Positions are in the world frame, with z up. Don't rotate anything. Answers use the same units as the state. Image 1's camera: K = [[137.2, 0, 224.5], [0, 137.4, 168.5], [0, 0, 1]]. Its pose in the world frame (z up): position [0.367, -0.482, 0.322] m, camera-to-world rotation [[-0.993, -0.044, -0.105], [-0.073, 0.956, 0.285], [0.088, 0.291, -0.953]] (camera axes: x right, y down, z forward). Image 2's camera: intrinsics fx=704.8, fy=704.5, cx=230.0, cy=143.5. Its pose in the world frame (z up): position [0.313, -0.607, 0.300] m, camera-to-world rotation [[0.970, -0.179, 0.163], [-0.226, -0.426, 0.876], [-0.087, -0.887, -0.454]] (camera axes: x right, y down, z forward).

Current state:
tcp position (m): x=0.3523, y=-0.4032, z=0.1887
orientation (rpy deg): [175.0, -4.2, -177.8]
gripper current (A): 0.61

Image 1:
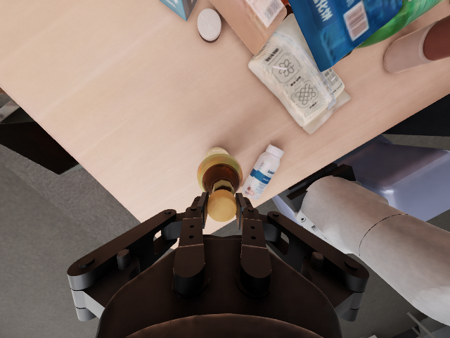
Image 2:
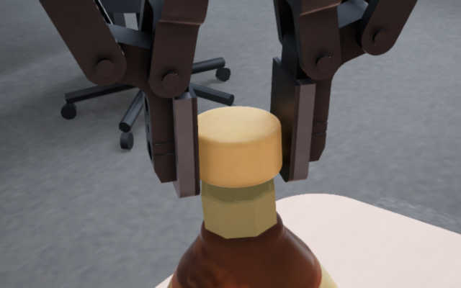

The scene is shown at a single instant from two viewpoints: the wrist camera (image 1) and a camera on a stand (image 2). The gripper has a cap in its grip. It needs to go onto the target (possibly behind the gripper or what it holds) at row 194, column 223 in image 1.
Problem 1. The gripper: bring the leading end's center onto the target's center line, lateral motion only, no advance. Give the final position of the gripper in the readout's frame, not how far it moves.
x=0.3506, y=-0.4108, z=0.1887
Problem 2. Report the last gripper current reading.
0.61 A
